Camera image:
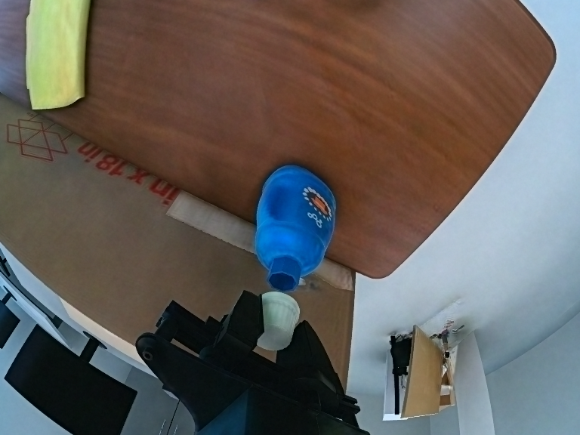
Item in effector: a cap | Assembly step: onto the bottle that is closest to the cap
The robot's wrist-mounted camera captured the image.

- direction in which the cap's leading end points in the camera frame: [0.09, -0.36, 0.93]
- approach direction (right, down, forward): [0.15, -0.58, 0.80]
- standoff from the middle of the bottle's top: 22 mm
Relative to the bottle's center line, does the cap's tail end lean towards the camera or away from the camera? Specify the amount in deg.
15 degrees towards
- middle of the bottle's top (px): [282, 281]
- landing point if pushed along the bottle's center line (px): [283, 280]
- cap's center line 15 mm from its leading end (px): [273, 326]
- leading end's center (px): [277, 308]
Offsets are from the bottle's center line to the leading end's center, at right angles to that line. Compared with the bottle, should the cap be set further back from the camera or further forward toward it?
Further back
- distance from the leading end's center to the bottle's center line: 2 mm
